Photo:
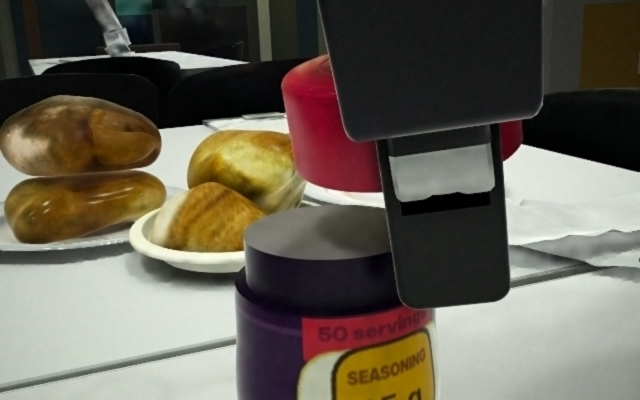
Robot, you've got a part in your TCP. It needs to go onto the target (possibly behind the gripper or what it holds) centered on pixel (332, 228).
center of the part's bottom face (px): (406, 148)
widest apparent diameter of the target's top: 177 px
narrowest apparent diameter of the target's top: 54 px
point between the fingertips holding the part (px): (448, 252)
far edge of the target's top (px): (335, 204)
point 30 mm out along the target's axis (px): (327, 101)
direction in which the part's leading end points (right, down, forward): [0.17, 0.91, 0.37]
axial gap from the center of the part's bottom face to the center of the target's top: 19.0 mm
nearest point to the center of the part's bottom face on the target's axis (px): (329, 149)
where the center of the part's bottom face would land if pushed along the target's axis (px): (406, 229)

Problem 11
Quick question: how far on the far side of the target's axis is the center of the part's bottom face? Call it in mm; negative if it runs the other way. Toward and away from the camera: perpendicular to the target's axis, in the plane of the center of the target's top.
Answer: -1.4

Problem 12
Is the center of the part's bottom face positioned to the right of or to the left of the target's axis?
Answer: right

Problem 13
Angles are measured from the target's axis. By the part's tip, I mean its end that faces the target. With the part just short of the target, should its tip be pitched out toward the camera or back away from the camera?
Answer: Out toward the camera

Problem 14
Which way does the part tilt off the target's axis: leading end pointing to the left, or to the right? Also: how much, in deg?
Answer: right, 7°
